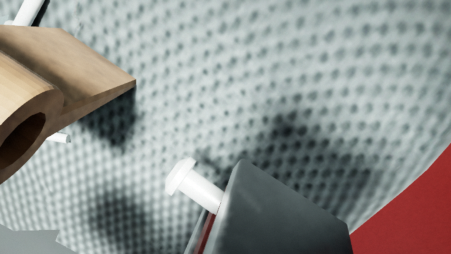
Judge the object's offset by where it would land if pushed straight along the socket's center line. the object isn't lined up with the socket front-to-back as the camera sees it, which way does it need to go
forward, toward the camera
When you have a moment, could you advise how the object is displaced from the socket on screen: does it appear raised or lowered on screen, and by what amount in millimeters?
Raised, 9 mm
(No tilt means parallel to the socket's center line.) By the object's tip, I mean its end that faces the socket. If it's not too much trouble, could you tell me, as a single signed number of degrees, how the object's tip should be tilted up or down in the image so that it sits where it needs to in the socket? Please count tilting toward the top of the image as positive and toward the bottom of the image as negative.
-3°
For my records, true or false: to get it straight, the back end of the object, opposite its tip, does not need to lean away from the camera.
False
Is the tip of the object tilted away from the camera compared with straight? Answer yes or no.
yes
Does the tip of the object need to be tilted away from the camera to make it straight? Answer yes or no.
no
